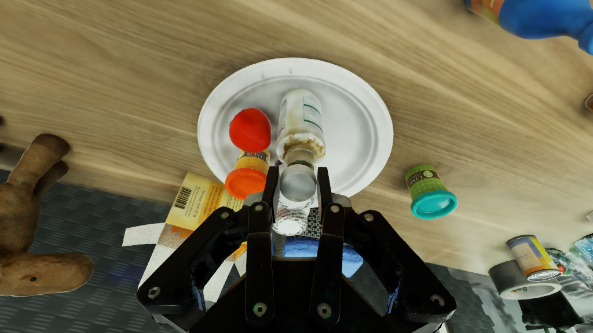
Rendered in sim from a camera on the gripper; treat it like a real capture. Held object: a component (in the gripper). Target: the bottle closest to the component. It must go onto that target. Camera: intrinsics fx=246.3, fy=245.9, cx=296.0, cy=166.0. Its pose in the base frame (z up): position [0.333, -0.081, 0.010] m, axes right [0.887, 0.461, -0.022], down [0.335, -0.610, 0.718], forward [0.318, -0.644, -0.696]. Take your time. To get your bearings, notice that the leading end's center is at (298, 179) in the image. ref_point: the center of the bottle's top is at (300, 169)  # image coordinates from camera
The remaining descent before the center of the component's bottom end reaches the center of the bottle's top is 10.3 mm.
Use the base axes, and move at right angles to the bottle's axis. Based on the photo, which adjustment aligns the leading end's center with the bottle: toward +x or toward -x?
+x
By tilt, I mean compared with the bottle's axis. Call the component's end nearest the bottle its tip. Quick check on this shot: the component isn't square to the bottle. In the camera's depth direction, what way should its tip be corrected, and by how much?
Toward the camera, 13°
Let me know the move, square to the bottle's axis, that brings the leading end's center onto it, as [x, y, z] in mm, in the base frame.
[1.6, 0.4, 0.0]
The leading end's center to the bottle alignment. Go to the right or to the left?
right
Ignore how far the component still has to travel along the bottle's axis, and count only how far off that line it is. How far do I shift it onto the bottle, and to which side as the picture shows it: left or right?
1.6 mm to the right
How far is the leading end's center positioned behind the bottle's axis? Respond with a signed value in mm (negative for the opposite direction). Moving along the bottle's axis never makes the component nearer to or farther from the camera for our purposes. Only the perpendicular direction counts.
-0.4
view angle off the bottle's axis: 47°
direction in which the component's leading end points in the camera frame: [0.02, -0.54, 0.84]
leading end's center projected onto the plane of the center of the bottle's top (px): (298, 169)
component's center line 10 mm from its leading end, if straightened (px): (297, 189)
